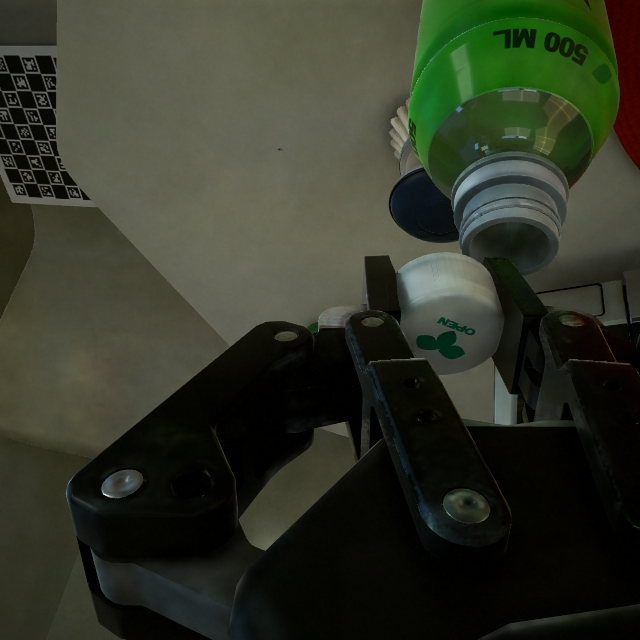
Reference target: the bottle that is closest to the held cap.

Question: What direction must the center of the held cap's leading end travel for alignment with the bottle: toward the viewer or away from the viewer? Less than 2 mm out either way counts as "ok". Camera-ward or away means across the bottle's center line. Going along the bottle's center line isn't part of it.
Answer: Toward
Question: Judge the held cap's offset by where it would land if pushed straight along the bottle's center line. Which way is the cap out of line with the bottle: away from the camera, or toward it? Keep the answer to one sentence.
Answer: It is out of line away from the camera.
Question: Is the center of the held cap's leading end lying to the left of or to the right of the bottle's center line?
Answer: Left
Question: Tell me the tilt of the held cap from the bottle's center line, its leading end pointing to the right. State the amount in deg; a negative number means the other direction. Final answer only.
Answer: -11.4
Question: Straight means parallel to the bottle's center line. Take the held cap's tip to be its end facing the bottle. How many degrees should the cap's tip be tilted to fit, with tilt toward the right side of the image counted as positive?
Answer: 11.4°
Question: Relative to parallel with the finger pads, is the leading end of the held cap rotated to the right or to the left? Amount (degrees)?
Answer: 0.2° left
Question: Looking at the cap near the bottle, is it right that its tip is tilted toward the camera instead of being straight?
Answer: No
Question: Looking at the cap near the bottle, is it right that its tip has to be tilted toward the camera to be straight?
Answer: Yes
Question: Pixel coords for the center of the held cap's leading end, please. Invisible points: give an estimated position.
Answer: (438, 294)
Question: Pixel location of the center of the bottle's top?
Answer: (509, 249)
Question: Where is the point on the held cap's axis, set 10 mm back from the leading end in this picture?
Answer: (443, 318)
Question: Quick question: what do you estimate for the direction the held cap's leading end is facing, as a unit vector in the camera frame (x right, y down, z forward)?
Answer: [0.01, -0.67, 0.74]
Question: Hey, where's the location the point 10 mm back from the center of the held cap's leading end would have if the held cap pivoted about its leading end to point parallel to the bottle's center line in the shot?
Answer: (435, 324)
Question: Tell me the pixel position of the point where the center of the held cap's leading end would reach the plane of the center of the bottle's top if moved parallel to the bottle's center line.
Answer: (440, 259)
